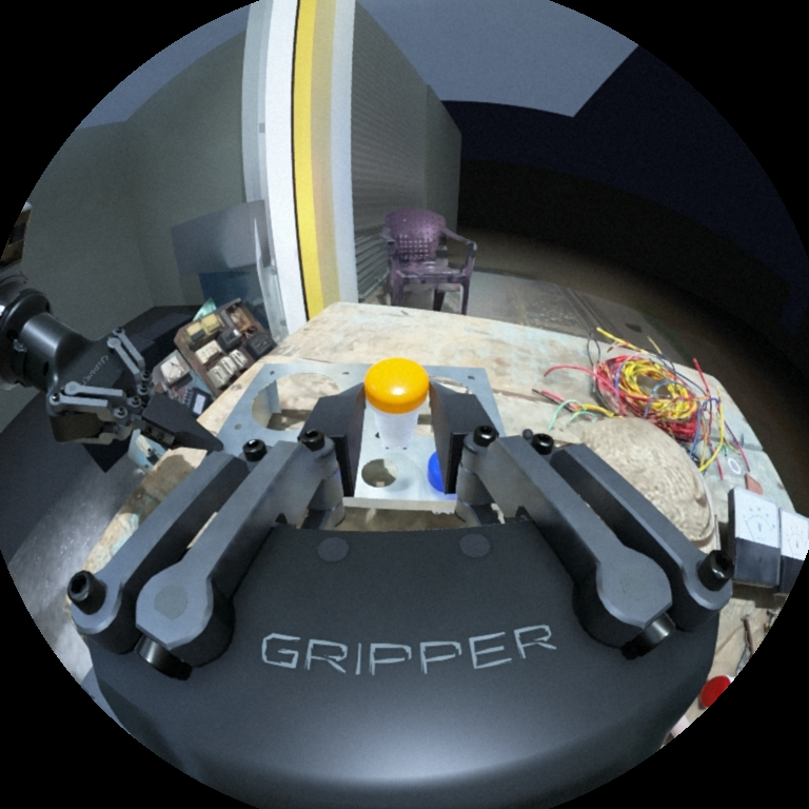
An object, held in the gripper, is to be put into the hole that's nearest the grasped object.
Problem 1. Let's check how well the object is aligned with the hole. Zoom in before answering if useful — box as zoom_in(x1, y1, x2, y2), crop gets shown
zoom_in(310, 350, 500, 540)
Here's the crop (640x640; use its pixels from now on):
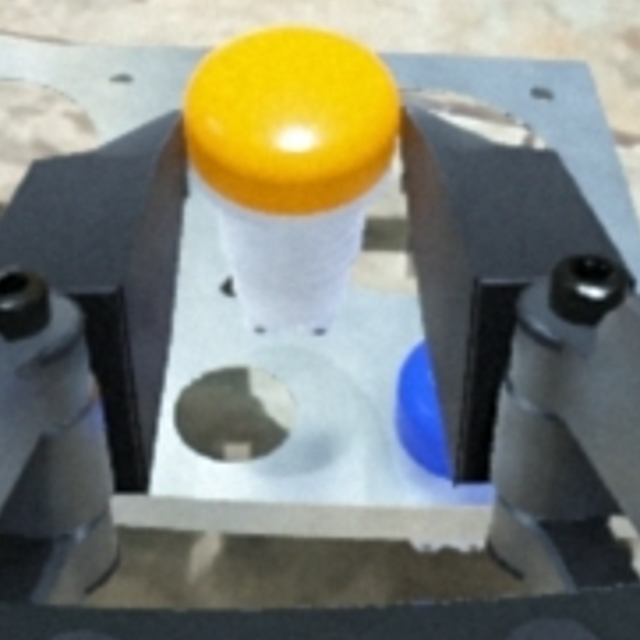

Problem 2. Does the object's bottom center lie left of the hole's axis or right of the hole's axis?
right

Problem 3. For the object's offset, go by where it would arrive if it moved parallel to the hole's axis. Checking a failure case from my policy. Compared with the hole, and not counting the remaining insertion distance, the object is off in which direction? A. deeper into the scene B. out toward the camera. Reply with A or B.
A

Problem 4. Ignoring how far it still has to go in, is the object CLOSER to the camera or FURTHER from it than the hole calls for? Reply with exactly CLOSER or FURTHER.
FURTHER

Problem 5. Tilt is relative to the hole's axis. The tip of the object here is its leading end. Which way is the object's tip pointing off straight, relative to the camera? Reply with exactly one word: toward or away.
away

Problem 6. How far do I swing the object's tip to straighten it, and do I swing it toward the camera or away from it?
9°, toward the camera

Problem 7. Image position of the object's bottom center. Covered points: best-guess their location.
x=290, y=310

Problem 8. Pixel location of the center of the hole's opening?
x=234, y=412

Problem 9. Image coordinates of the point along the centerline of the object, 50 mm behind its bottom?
x=291, y=81

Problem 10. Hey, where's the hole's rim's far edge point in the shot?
x=233, y=364

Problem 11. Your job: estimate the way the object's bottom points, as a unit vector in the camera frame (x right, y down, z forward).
[-0.02, 0.66, 0.76]

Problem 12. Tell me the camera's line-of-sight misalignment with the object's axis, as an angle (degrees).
34°

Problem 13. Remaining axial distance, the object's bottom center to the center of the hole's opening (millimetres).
20.2 mm

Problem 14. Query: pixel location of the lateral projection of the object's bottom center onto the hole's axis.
x=228, y=334

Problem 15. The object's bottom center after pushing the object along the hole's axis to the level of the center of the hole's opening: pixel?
x=291, y=389
